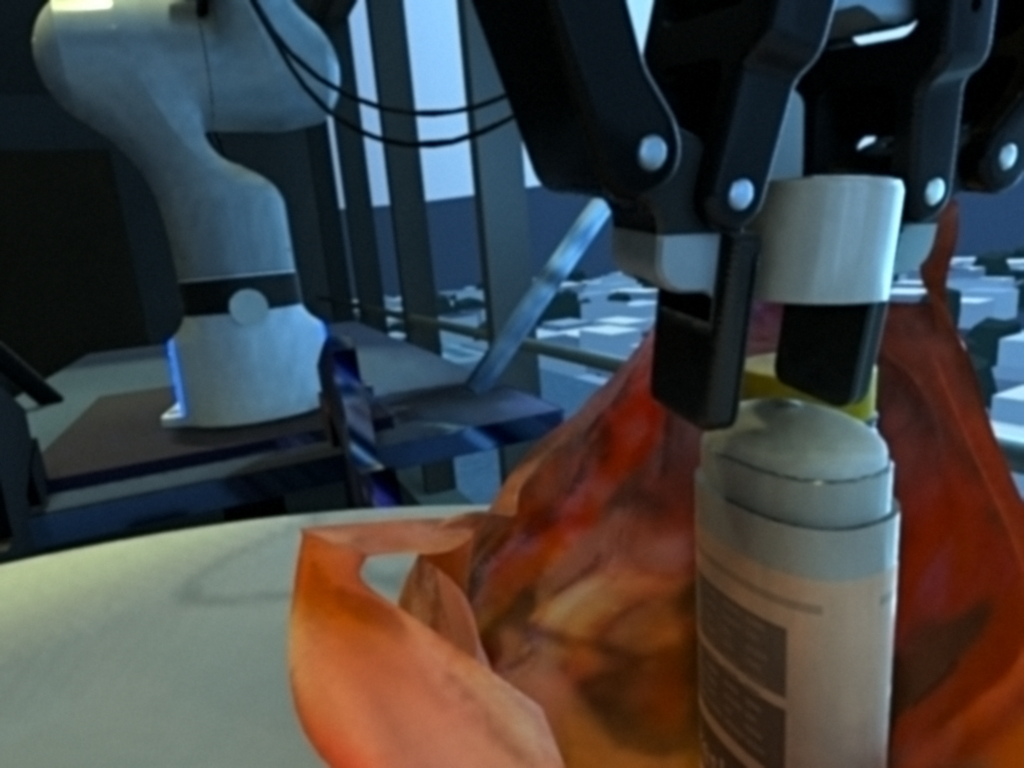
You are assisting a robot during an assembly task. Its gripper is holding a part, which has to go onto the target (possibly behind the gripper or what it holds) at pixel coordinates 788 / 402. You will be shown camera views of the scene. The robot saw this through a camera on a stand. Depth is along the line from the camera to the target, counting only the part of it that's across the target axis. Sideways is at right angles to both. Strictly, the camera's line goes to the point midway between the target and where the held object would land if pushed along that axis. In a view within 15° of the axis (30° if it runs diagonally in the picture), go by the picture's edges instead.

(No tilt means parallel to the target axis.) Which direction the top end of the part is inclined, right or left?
It is inclined to the right.
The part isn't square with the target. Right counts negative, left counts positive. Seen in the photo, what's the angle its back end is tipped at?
-5°
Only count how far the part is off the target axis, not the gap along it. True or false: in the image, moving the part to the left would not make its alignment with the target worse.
False
